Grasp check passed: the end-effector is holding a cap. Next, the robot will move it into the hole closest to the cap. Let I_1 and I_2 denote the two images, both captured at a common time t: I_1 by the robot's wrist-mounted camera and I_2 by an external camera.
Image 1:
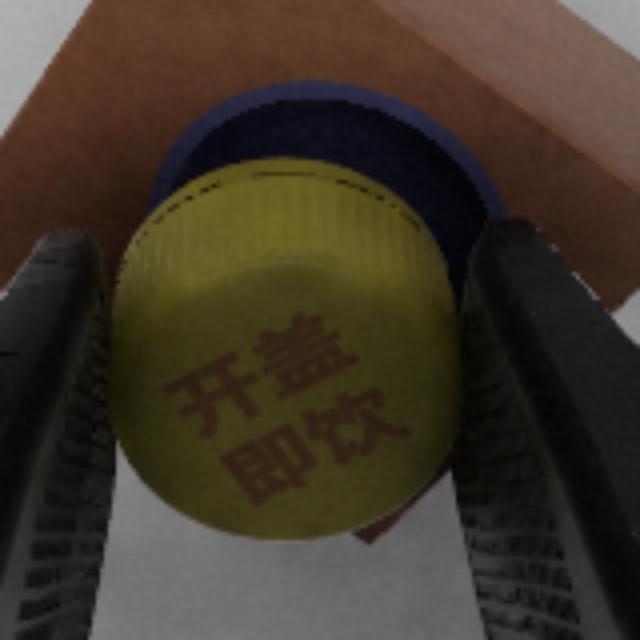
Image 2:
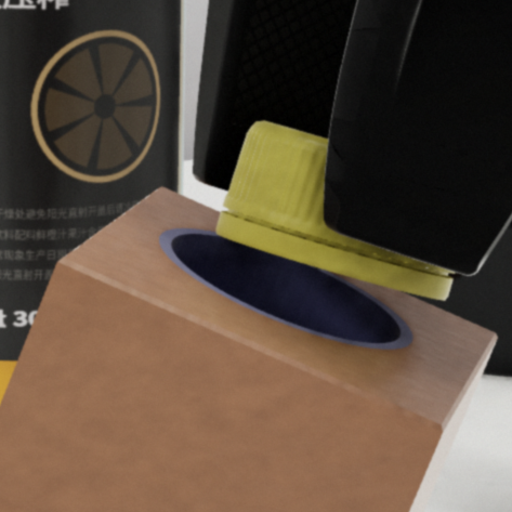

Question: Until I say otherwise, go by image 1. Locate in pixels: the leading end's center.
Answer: (283, 304)
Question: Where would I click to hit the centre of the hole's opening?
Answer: (326, 250)
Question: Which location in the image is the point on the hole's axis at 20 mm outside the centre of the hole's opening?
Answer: (282, 378)
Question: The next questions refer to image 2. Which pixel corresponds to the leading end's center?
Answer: (330, 266)
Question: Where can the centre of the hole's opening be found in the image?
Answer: (286, 287)
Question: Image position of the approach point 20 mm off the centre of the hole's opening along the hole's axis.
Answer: (344, 145)
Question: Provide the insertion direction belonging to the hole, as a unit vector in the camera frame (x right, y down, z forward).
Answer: [-0.38, 0.91, 0.16]
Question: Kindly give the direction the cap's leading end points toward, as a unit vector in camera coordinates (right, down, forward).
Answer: [-0.28, 0.96, -0.03]
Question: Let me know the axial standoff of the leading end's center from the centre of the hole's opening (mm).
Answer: 5.1 mm
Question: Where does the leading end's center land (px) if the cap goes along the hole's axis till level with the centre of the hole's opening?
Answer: (315, 302)
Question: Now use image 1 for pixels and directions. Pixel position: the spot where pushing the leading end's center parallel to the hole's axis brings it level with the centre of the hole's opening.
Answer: (294, 275)
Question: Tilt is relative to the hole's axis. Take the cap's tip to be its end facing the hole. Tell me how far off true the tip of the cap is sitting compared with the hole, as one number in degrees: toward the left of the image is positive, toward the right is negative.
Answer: 12°
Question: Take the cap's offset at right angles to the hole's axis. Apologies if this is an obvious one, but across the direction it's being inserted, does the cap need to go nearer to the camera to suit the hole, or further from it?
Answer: nearer
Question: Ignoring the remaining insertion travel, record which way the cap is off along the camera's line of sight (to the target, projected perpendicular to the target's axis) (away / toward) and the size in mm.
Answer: Away, 3.8 mm
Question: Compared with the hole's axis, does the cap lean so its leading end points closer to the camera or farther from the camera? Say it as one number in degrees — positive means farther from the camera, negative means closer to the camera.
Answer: 4
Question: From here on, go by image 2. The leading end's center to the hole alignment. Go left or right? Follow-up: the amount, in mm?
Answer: Left, 4.2 mm
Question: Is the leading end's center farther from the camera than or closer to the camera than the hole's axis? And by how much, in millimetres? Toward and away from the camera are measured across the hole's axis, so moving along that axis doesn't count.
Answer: Closer, 1.2 mm
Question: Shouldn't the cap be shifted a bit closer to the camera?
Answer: No
